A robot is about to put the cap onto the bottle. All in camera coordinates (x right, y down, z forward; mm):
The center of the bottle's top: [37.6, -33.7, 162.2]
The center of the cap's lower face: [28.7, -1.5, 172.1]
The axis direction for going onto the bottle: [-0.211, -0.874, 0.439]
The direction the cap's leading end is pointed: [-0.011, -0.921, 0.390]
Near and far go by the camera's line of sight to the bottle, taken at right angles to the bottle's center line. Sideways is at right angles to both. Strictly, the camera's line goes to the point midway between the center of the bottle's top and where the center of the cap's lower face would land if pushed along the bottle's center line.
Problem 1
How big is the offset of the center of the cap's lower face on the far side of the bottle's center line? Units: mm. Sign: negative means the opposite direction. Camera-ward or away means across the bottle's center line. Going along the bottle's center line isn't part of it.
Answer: 17
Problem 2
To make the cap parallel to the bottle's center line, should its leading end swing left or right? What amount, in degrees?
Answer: left, 12°
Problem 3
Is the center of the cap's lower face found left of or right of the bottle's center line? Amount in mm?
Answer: left, 21 mm
